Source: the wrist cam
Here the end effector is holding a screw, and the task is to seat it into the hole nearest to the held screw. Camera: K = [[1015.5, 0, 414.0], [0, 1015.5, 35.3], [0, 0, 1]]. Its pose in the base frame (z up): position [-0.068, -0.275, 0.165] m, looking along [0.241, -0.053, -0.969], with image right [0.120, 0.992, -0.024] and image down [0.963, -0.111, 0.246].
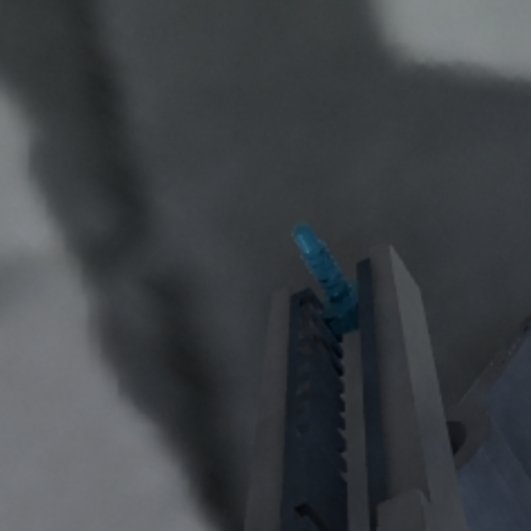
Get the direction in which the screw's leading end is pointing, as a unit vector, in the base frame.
[0.93, 0.37, -0.01]

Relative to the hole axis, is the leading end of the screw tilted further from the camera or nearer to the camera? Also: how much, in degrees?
further, 1°

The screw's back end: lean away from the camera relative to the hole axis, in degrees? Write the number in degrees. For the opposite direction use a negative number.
-1
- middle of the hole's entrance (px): (438, 444)

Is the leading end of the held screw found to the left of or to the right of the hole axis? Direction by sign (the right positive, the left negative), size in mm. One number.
0
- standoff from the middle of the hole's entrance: 25 mm
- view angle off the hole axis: 59°
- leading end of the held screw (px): (356, 320)
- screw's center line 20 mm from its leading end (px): (298, 226)

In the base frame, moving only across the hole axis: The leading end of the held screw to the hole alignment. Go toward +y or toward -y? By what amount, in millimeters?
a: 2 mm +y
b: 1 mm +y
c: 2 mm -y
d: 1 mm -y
a

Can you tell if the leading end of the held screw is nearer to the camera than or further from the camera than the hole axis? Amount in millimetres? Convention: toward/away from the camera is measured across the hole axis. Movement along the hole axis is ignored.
further, 5 mm

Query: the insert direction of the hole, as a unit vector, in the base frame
[0.92, 0.38, 0.00]
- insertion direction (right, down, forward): [0.49, 0.85, 0.20]
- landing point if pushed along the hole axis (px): (427, 432)

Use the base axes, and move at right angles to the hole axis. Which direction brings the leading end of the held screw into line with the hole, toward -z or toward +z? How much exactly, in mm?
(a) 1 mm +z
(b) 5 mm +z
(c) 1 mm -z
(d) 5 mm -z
b

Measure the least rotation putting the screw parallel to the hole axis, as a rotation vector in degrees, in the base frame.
[0, -1, 1]
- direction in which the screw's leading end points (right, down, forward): [0.48, 0.85, 0.22]
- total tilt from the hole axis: 1°
